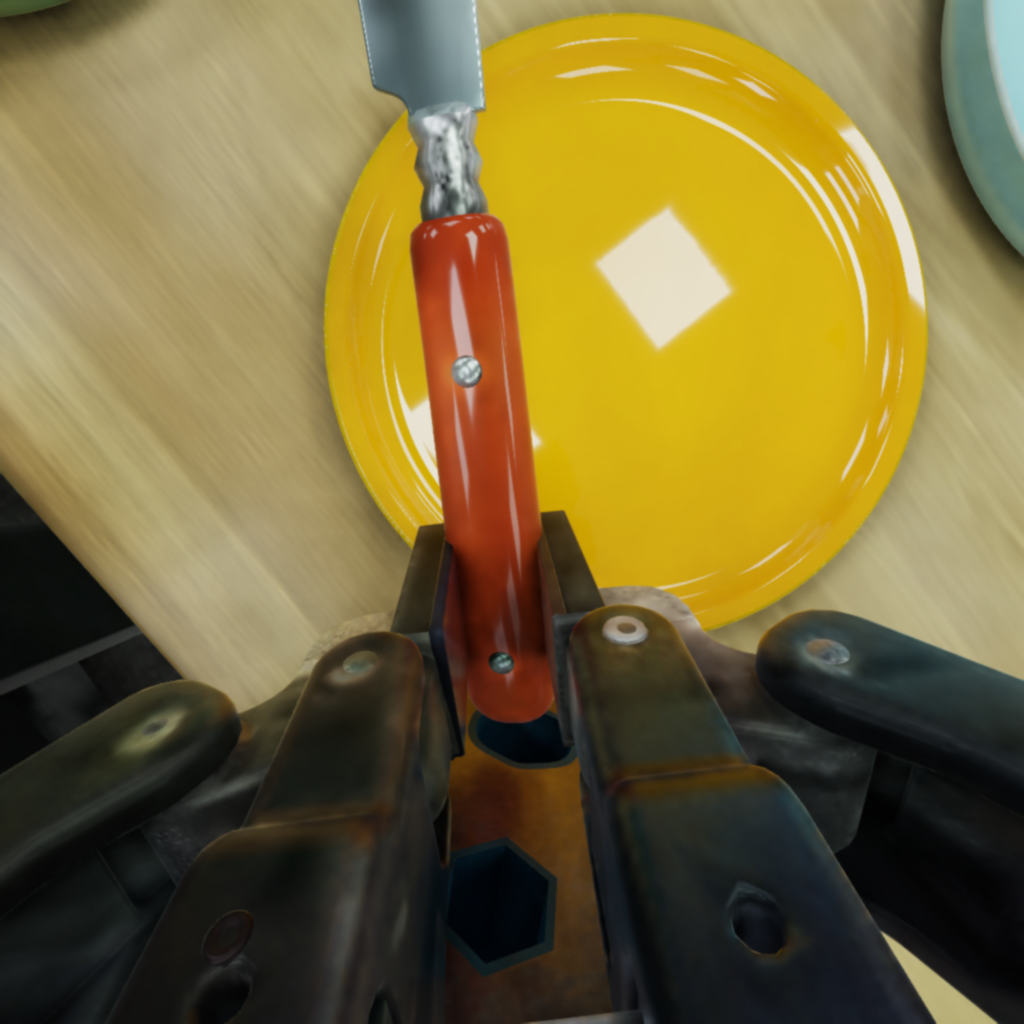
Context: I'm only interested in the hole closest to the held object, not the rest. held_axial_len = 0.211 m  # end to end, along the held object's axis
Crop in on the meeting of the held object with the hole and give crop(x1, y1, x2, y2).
crop(400, 430, 820, 850)
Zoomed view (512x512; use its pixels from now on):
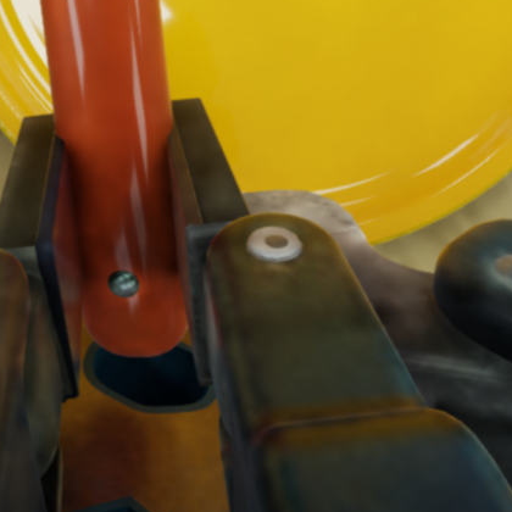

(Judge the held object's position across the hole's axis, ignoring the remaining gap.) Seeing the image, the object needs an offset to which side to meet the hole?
The right

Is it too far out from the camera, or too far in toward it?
Too far in toward the camera, 2.9 mm.

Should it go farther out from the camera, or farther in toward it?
Farther out from the camera, 2.9 mm.

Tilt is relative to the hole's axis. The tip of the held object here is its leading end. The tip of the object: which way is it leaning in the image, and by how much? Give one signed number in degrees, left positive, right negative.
-13°

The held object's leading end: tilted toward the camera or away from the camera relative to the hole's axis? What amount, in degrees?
Away, 4 deg
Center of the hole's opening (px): [151, 369]
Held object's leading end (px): [141, 346]
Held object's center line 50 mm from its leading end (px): [104, 51]
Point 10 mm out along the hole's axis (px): [159, 319]
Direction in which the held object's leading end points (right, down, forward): [0.10, 0.94, 0.32]
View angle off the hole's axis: 50 deg
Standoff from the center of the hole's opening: 6.4 mm
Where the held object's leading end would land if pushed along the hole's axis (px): [136, 378]
